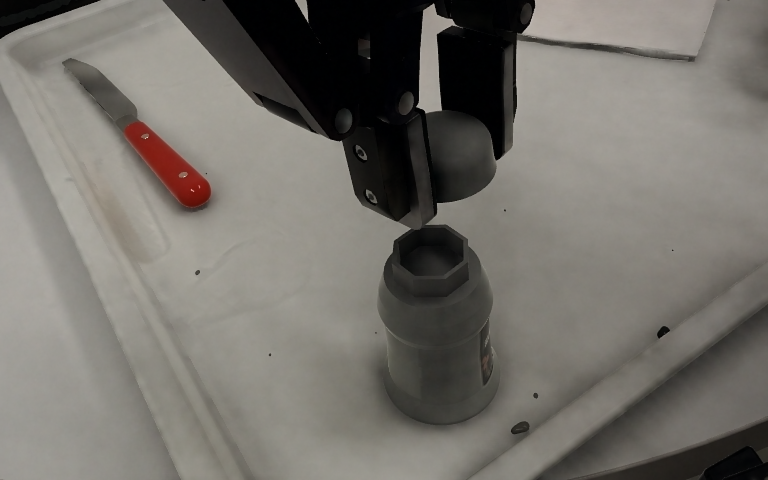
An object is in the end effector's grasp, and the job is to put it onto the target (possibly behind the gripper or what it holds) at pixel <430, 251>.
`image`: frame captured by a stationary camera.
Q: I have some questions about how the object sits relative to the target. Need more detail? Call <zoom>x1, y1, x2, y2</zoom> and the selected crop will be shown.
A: <zoom>310, 40, 570, 300</zoom>
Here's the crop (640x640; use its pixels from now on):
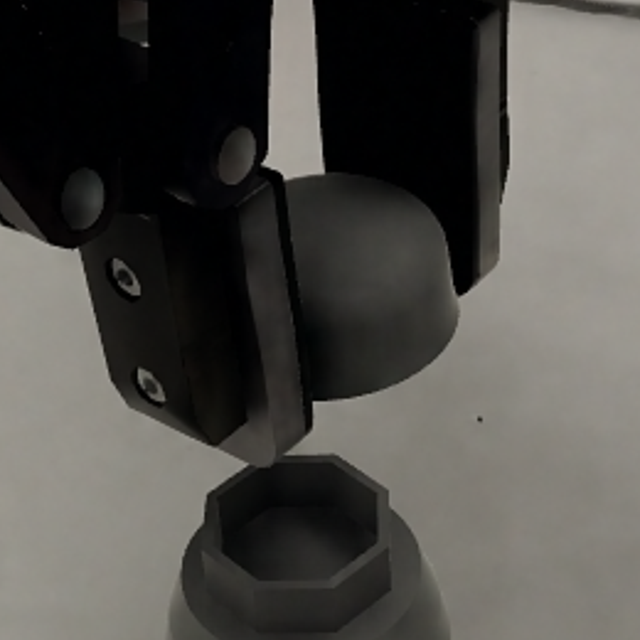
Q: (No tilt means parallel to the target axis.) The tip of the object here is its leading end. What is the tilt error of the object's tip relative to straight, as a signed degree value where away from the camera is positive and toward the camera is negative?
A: -2°
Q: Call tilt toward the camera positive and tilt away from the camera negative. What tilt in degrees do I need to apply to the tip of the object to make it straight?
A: -2°
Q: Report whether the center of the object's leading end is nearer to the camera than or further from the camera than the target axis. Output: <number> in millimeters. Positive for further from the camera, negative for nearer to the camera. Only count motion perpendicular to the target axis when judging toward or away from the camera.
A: 9.6
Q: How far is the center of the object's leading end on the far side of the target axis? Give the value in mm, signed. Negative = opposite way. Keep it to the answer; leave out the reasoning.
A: 9.6
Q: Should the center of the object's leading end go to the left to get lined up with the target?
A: Yes
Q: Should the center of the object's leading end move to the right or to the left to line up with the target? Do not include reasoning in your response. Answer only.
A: Left
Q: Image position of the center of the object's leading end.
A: (326, 315)
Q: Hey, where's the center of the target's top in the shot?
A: (296, 519)
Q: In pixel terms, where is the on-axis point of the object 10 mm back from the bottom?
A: (319, 246)
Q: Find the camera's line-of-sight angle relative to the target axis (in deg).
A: 44
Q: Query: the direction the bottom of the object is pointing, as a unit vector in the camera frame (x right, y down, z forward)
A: [0.14, 0.72, 0.68]
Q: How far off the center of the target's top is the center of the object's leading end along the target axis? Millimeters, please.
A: 24.4 mm
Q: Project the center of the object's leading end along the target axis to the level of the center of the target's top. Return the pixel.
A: (336, 462)
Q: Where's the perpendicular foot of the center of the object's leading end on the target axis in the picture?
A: (282, 372)
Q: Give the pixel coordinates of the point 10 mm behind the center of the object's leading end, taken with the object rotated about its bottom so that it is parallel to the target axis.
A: (322, 247)
